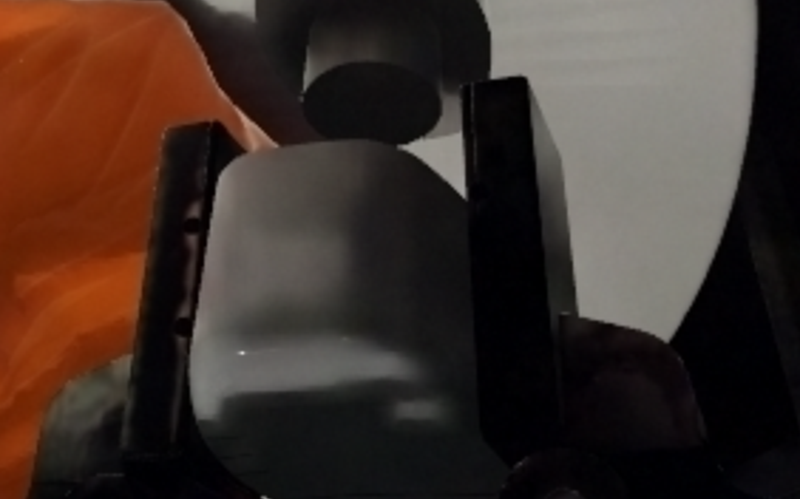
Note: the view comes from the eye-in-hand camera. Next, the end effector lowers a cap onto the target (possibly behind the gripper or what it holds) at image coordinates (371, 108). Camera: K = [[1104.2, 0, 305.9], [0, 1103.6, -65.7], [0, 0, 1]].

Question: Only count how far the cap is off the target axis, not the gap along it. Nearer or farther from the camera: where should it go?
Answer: farther
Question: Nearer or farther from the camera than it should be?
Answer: nearer
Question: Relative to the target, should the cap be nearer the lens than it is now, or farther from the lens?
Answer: Farther
